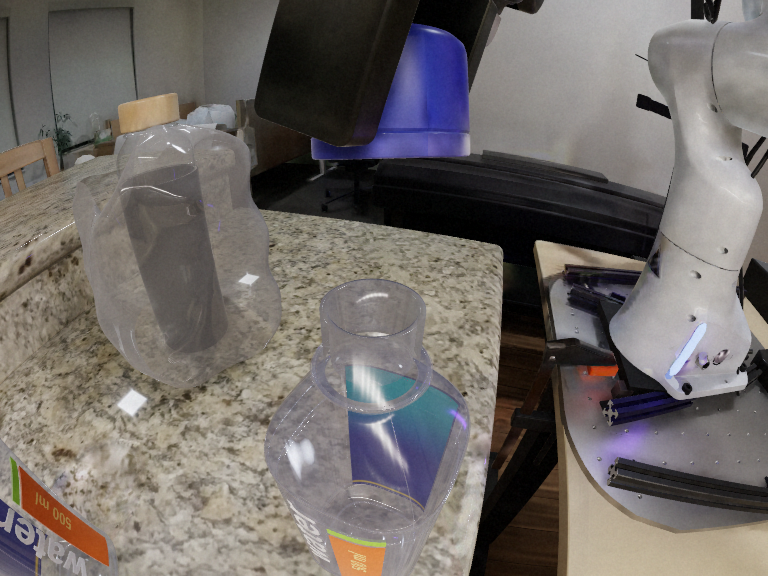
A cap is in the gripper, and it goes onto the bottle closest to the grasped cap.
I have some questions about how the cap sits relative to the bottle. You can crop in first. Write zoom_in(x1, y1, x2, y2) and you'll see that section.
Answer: zoom_in(180, 0, 600, 420)
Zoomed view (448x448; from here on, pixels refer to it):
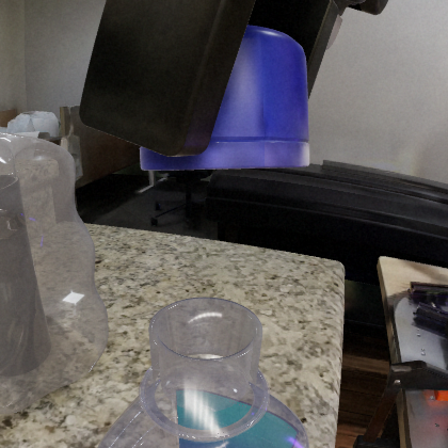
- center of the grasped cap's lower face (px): (225, 165)
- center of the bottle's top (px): (205, 326)
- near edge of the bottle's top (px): (203, 365)
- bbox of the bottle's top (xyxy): [148, 296, 262, 364]
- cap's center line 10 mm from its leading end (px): (223, 112)
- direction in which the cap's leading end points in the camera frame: [0.03, 0.92, 0.39]
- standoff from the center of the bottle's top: 35 mm
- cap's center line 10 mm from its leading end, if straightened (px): (227, 112)
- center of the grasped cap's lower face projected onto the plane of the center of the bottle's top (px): (218, 322)

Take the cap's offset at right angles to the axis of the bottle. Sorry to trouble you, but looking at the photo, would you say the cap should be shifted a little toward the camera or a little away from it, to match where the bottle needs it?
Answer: toward

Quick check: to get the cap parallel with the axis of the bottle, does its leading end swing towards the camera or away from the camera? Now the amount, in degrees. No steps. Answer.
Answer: away, 10 degrees

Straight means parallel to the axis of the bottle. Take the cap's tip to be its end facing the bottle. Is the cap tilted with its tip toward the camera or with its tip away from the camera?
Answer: It's tilted 10° with its tip toward the camera.
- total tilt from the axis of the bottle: 10 degrees
